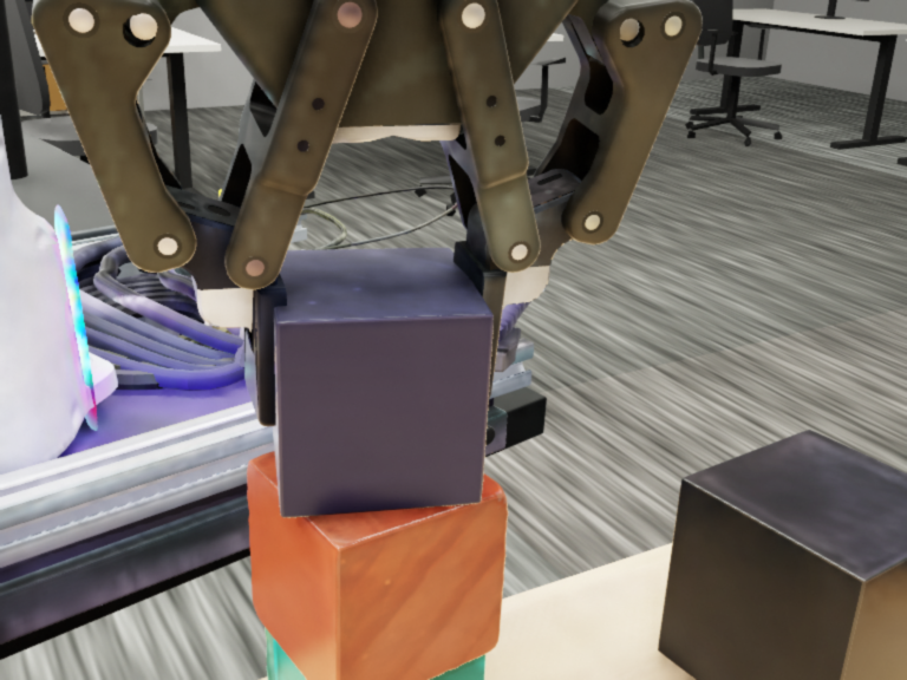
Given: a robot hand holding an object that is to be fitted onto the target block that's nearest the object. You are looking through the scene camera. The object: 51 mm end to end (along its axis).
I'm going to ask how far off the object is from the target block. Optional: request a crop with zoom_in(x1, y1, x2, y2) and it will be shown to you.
zoom_in(70, 180, 570, 680)
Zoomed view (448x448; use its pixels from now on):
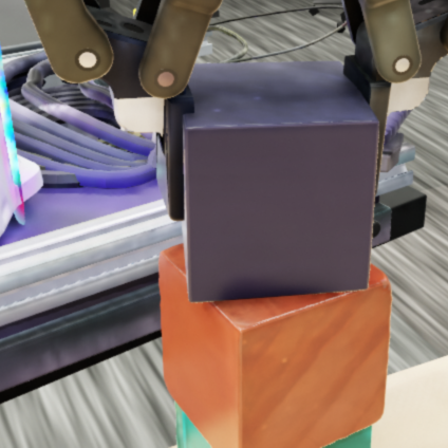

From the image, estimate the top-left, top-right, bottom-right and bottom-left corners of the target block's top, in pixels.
(157, 248), (296, 209), (393, 277), (242, 331)

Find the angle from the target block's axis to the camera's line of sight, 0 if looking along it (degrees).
60

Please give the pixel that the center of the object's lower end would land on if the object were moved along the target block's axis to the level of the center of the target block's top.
(268, 254)

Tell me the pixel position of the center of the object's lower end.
(268, 251)

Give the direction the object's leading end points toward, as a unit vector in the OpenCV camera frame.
[-0.05, 0.92, 0.39]

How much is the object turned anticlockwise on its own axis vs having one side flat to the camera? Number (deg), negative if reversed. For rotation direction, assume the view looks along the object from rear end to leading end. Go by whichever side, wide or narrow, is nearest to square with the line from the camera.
+8

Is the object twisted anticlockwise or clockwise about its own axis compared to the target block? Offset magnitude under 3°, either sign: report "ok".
clockwise

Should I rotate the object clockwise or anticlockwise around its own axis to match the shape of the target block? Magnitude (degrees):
24° anticlockwise

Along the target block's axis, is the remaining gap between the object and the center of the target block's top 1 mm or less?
yes

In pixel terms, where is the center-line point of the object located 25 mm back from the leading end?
(270, 174)

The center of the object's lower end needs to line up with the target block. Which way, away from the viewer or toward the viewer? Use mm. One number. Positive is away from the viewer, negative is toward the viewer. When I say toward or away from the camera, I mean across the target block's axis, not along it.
-5.0

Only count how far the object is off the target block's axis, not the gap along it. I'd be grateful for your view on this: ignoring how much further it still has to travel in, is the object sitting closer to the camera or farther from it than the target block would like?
farther

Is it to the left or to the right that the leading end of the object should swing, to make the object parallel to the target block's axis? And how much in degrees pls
1° right

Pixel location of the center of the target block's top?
(273, 262)

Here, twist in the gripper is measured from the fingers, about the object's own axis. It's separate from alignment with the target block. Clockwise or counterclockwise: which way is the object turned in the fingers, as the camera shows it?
clockwise

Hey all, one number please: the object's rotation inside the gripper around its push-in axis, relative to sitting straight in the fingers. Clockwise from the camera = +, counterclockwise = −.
7°
